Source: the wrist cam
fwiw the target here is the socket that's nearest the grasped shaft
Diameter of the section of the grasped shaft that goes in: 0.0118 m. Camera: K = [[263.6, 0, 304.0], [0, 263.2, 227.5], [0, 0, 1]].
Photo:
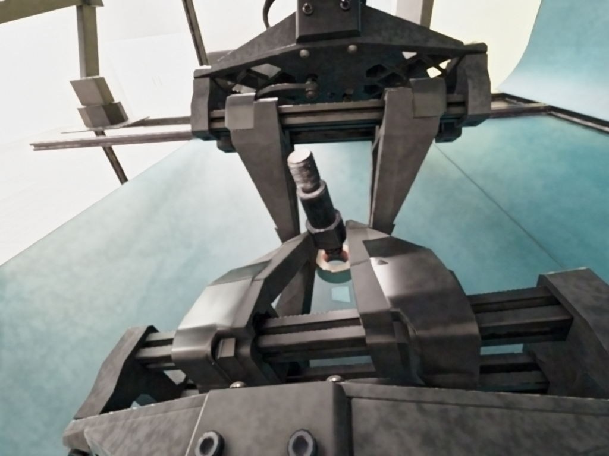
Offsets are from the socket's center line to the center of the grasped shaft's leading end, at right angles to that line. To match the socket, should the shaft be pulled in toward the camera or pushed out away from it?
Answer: Pulled in

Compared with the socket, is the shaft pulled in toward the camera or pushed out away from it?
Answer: Pushed out

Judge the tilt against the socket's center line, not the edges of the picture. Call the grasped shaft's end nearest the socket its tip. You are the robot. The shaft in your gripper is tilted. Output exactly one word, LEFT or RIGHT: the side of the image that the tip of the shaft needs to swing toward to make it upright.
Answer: LEFT

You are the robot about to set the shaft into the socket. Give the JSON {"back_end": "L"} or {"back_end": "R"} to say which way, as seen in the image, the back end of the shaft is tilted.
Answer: {"back_end": "L"}

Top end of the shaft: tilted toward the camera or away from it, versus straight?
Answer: Toward

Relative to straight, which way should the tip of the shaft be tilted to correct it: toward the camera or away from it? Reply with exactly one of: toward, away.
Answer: toward

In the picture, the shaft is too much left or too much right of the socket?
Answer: Too much left

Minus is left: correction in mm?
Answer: 1 mm
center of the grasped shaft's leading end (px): (334, 249)
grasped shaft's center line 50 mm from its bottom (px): (309, 185)
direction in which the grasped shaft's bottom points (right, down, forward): [0.30, 0.67, 0.68]
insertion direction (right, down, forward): [0.09, 0.82, 0.56]
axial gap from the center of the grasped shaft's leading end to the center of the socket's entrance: 2 mm
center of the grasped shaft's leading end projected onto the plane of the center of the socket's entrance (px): (334, 252)
